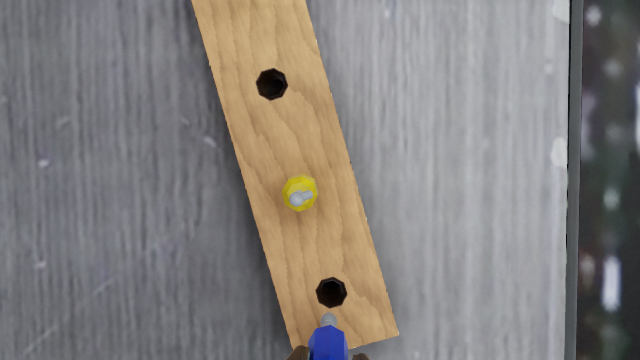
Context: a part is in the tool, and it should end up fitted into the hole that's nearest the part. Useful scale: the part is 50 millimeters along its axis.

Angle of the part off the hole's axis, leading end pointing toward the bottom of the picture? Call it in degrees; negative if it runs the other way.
-8.1

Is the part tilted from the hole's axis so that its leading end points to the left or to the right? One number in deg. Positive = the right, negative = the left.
0.8

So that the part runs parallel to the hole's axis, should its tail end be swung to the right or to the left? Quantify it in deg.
0.8° right

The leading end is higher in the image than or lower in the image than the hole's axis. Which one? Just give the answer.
Lower

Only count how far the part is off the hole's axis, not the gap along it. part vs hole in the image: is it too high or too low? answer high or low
low

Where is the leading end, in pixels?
[329, 314]

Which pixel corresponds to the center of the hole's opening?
[331, 292]

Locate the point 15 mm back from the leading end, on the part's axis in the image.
[328, 339]

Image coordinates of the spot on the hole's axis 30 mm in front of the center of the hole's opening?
[331, 321]

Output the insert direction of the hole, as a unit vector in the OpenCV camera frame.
[0.01, -0.06, 1.00]

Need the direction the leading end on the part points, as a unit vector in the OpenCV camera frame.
[0.03, -0.20, 0.98]

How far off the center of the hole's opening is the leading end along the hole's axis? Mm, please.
Hard to tell when looking along the axis: about 13 to 33 mm. A side view would settle it.

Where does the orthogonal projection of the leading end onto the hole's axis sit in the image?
[331, 306]

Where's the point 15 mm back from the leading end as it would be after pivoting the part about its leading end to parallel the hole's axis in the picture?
[329, 330]

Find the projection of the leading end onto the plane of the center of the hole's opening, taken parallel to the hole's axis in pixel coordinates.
[328, 299]

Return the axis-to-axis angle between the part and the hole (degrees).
8.2

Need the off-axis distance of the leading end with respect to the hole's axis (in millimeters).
2.1
